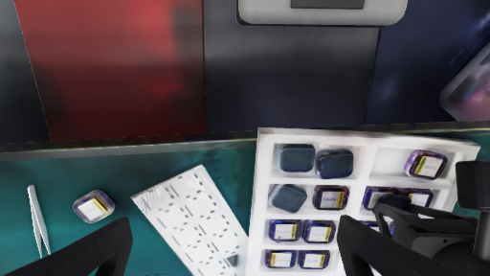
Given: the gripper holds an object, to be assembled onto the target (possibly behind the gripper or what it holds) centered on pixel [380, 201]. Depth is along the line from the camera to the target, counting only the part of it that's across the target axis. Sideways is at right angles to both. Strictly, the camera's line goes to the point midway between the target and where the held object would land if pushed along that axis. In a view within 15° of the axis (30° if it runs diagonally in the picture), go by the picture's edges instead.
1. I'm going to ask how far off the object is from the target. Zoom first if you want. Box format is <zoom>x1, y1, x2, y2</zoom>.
<zoom>350, 160, 450, 260</zoom>
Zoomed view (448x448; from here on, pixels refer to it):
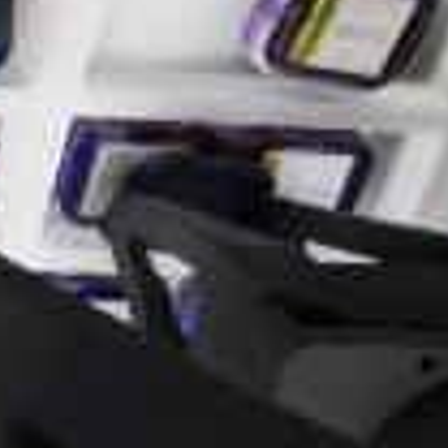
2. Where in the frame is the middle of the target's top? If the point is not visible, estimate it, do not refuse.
[137, 184]
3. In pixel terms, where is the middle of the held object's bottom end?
[185, 204]
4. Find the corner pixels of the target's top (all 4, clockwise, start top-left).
[102, 145], [197, 148], [172, 222], [79, 220]
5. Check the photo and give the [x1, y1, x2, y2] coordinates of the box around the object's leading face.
[86, 144, 288, 260]
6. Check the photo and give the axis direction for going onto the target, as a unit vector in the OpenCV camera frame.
[-0.04, -0.38, 0.92]
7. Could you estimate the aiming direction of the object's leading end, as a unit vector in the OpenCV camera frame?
[-0.03, -0.50, 0.87]
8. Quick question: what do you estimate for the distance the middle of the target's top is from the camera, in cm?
40.6 cm
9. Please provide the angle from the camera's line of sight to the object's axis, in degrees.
52 degrees
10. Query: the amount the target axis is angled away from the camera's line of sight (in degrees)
46 degrees
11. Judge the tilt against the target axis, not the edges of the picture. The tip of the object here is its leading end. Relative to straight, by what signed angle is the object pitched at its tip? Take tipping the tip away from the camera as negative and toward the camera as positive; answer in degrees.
+5°
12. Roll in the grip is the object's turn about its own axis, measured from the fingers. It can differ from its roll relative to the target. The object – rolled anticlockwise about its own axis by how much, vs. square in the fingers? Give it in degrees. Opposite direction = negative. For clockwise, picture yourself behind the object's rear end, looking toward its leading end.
-7
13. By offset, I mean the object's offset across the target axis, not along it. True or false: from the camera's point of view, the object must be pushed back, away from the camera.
False
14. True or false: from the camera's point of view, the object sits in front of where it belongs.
False
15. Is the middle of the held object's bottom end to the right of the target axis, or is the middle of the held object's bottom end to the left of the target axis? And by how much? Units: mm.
Right, 7 mm
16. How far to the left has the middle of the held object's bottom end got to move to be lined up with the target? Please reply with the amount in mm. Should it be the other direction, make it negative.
7
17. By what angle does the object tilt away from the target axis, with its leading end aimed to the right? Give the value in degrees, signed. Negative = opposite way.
5
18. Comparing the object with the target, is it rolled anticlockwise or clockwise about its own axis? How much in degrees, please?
Clockwise, 9 degrees
